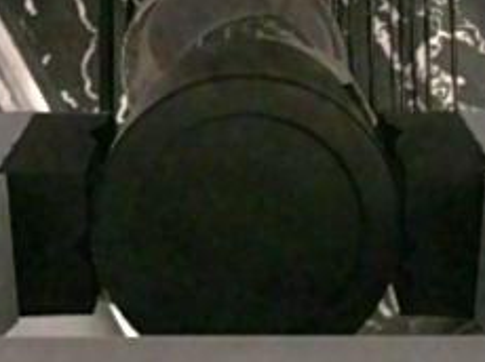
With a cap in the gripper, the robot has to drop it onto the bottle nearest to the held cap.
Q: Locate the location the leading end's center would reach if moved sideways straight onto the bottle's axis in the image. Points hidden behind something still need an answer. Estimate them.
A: (291, 152)

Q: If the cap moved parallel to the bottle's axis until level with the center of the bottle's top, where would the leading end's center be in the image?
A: (243, 143)

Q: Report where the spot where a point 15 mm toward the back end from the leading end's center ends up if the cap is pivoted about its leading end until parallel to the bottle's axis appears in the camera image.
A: (259, 184)

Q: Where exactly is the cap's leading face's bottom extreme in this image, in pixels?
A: (247, 269)

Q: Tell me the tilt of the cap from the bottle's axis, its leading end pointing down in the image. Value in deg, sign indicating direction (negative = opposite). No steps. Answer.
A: -6

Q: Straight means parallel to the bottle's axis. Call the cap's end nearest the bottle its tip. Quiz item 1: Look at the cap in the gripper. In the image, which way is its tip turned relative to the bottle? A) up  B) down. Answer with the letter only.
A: A

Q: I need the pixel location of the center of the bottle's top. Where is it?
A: (284, 142)

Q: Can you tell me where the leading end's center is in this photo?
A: (247, 153)

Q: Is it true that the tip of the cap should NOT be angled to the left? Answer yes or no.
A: no

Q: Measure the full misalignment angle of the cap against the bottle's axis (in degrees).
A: 8

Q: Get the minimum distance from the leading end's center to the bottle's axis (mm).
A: 6
